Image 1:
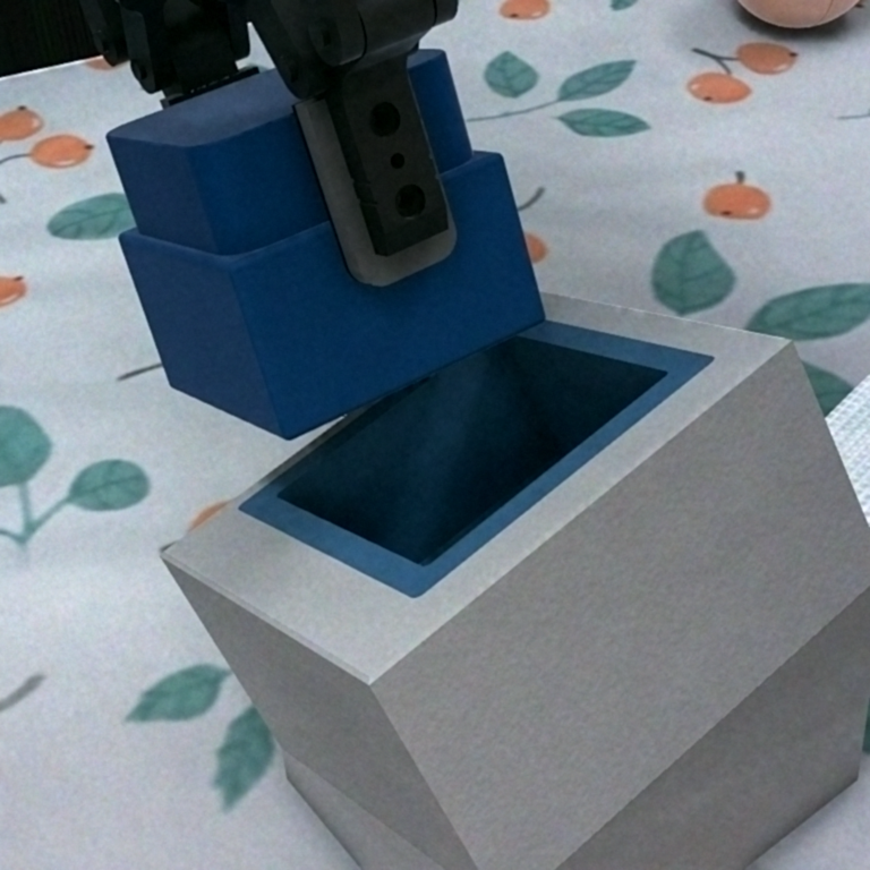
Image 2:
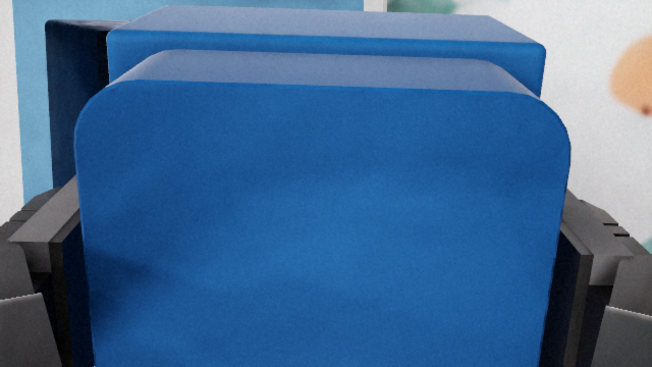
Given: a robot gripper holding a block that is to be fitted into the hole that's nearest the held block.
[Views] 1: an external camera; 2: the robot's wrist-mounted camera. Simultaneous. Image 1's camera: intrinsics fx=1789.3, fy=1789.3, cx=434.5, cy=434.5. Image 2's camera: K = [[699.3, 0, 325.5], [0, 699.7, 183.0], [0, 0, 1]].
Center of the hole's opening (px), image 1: (463, 436)
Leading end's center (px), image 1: (352, 357)
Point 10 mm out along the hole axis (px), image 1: (443, 397)
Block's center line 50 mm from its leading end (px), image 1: (283, 134)
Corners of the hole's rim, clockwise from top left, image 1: (274, 496), (494, 330), (670, 372), (425, 567)
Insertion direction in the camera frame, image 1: [0.42, 0.80, 0.43]
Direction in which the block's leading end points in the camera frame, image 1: [0.27, 0.90, 0.35]
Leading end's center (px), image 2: (323, 165)
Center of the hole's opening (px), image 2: (191, 163)
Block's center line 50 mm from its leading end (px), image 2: (319, 280)
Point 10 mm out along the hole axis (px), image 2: (182, 169)
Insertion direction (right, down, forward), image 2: [0.00, -0.15, 0.99]
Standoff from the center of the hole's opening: 16.0 mm
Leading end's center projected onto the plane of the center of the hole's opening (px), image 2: (323, 157)
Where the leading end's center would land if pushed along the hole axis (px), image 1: (385, 416)
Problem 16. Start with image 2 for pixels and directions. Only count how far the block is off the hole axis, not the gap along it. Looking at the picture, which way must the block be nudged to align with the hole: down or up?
Down
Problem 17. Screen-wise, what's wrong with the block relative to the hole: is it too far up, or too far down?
It's too far up on the screen.
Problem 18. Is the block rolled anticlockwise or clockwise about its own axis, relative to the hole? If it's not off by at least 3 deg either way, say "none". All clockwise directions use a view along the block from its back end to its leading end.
none
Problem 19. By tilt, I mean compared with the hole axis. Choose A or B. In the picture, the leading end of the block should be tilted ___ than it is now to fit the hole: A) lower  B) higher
A
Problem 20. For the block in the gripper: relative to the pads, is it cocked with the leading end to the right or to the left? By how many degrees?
Right, 1 deg
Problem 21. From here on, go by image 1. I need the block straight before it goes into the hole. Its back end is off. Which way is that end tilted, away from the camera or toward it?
Away from the camera.
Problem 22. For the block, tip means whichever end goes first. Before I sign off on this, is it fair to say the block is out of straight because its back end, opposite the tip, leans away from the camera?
Yes
